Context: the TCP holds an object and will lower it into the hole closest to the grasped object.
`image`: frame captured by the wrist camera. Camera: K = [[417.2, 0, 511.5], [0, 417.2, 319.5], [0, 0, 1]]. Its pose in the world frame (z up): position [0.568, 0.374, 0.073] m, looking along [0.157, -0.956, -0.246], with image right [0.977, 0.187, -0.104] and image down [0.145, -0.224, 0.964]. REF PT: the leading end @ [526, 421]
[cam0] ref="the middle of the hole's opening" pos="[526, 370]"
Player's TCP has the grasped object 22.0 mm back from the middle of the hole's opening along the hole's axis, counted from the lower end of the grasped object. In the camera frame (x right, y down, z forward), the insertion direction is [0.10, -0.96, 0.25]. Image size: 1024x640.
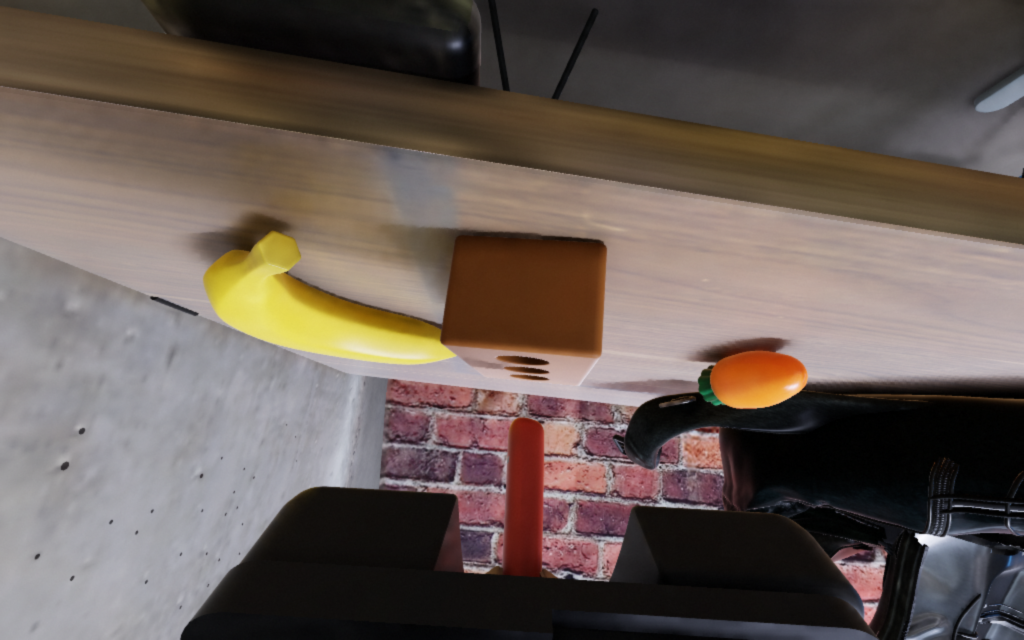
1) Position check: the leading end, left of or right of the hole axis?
right
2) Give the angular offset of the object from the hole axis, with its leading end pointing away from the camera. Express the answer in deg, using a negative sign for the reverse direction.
29
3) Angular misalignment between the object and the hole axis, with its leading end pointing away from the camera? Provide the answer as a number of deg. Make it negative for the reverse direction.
29
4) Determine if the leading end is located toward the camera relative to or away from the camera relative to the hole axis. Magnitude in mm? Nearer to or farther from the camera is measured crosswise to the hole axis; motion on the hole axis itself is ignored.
Hard to tell from this view: somewhere between 11 mm toward and 3 mm away. I'd look again from closer, or from another side.
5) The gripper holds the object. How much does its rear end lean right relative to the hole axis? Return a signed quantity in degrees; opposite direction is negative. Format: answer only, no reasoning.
-1
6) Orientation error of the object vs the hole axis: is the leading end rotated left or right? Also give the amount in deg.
right, 1°
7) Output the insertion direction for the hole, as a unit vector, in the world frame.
[0.00, 0.00, -1.00]
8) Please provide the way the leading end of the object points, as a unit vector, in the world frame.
[0.13, -0.46, -0.88]
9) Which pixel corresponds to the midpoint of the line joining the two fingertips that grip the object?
[518, 579]
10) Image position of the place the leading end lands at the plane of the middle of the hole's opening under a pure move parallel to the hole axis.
[531, 370]
